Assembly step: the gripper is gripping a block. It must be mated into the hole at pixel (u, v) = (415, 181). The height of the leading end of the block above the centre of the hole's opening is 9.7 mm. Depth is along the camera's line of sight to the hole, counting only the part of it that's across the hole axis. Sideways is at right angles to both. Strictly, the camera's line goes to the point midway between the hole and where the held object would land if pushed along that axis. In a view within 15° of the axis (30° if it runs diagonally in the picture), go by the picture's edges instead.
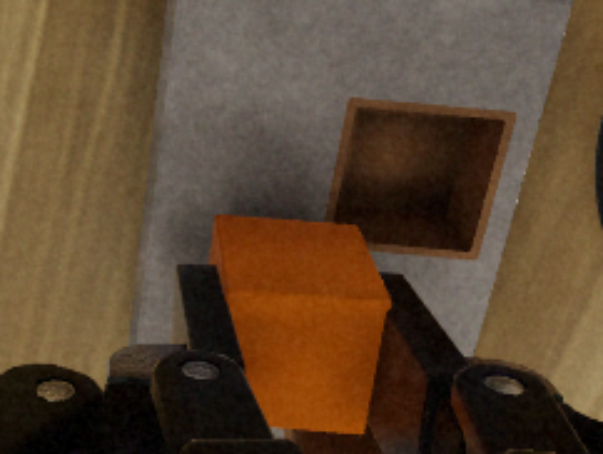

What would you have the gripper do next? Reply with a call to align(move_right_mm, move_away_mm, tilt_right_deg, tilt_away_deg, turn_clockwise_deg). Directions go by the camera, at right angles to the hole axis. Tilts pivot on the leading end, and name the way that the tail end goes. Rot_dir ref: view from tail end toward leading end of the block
align(30.4, -3.5, 0, 0, 1)

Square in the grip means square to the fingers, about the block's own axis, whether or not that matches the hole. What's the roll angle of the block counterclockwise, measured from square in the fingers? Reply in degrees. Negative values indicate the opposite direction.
-2

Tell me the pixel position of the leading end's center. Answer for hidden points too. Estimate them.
(276, 281)

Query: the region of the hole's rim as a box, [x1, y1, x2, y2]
[329, 106, 506, 252]

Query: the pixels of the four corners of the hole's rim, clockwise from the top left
(356, 106), (506, 120), (470, 252), (329, 239)

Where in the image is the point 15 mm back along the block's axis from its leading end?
(288, 326)

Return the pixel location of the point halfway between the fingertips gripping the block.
(284, 319)

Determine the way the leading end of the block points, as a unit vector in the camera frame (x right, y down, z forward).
[0.05, -0.38, 0.92]

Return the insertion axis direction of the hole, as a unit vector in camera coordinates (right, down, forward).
[0.04, -0.39, 0.92]

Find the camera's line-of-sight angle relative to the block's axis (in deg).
32 deg

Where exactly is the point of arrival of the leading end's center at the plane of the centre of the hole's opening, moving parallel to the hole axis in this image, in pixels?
(269, 254)
